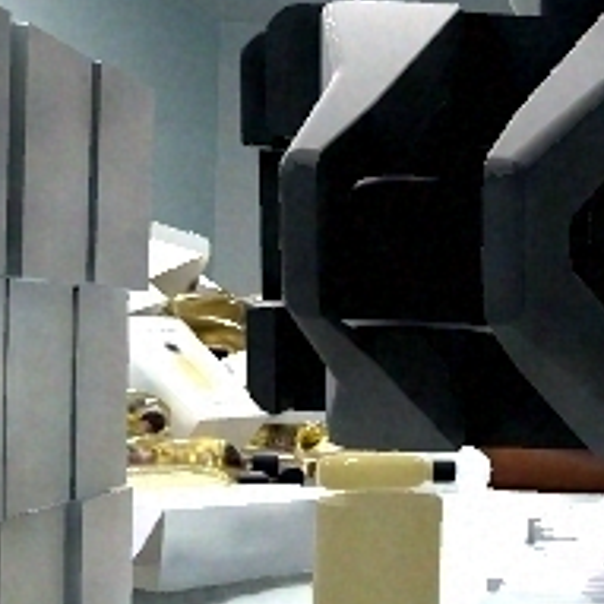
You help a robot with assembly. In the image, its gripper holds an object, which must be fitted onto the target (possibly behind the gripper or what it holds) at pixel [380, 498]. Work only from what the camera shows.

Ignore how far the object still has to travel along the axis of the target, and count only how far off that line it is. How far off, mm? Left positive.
-3.6 mm

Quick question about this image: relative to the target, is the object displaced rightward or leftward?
It's displaced rightward.

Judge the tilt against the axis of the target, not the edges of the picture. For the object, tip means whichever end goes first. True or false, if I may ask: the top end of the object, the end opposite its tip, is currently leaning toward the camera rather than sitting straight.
False

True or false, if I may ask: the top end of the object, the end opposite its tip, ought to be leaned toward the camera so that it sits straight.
True
